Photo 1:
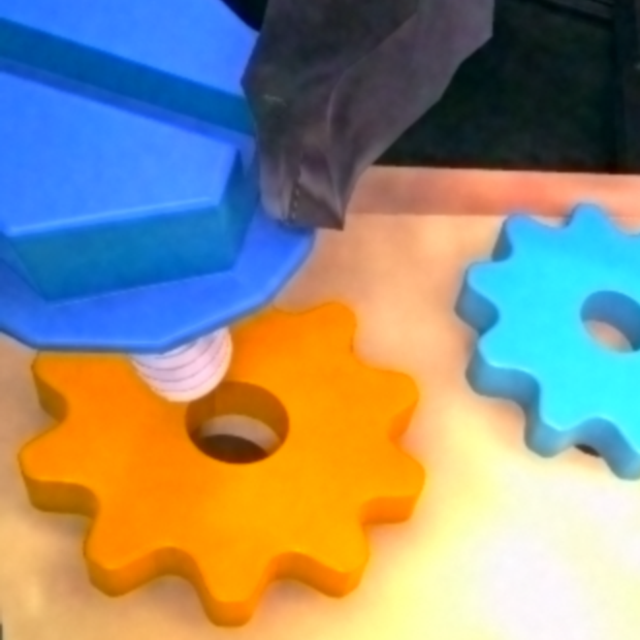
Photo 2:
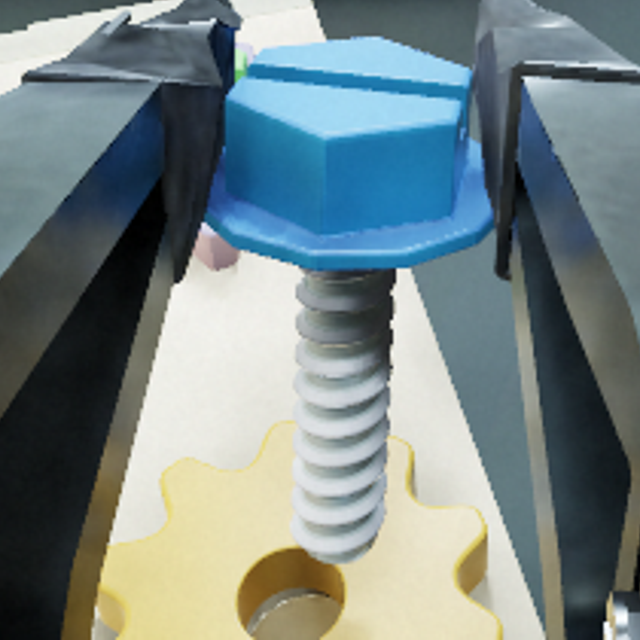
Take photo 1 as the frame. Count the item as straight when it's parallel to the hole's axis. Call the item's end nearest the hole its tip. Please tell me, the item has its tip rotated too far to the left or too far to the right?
Too far to the right.

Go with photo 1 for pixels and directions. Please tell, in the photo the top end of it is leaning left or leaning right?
left

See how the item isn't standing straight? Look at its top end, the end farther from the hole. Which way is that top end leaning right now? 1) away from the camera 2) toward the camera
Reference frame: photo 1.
2

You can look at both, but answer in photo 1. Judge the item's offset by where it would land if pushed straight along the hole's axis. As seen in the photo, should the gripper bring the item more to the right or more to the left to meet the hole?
It should bring it more to the right.
